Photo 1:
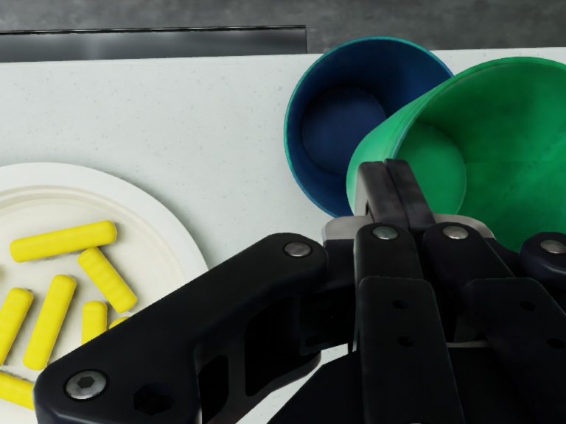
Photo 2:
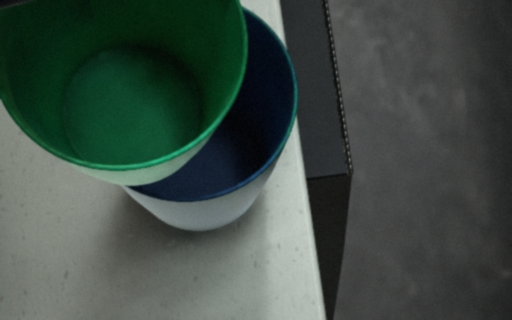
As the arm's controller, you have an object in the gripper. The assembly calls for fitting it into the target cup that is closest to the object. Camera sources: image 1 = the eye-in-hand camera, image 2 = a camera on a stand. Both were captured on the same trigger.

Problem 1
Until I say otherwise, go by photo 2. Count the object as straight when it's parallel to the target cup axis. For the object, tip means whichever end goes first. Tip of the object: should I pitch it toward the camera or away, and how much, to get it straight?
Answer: Toward, 6°
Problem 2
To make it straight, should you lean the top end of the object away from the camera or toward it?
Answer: away
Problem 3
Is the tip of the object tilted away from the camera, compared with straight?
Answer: Yes
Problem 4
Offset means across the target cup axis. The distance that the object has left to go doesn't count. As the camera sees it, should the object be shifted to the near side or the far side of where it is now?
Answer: the far side
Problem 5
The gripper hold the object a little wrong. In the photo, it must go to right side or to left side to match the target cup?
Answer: Right side
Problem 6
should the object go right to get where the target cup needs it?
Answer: yes
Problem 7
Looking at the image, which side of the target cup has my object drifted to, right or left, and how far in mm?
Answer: Left, 19.9 mm
